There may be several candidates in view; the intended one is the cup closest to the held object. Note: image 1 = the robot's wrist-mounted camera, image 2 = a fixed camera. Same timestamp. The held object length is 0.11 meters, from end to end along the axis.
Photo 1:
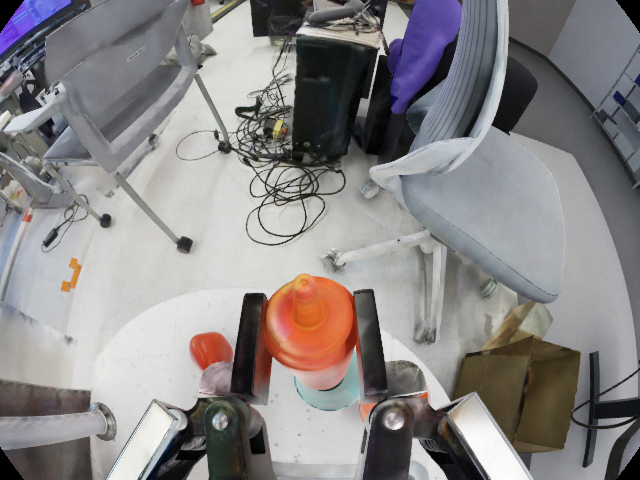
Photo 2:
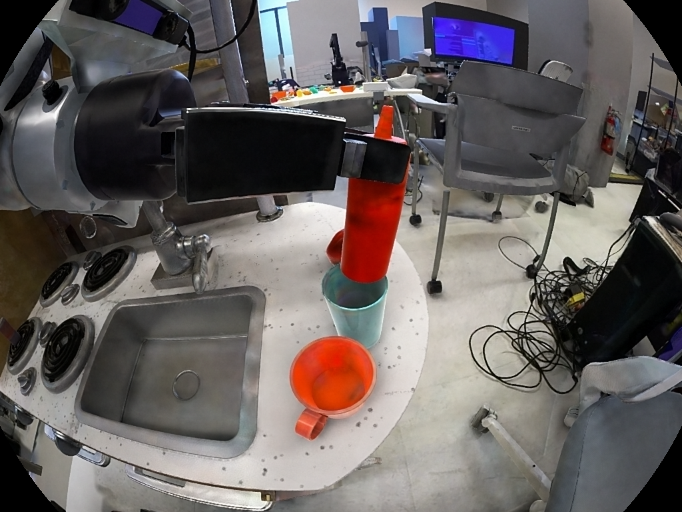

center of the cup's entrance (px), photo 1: (331, 376)
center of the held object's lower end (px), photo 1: (320, 364)
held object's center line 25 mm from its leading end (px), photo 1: (319, 359)
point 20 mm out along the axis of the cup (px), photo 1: (334, 378)
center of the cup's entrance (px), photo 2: (354, 282)
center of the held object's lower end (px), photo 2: (364, 268)
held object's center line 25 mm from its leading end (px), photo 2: (366, 238)
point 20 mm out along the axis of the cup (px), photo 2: (352, 262)
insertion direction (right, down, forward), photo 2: [0.10, 0.75, 0.65]
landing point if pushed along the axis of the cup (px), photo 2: (364, 273)
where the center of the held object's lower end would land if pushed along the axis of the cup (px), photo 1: (320, 364)
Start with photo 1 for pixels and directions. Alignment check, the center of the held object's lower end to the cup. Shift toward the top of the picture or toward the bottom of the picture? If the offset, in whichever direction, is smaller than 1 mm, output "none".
down
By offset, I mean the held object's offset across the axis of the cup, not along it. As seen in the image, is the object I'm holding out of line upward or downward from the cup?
upward
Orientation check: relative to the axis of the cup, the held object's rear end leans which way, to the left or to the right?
left
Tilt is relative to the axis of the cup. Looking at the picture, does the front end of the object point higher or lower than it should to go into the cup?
lower
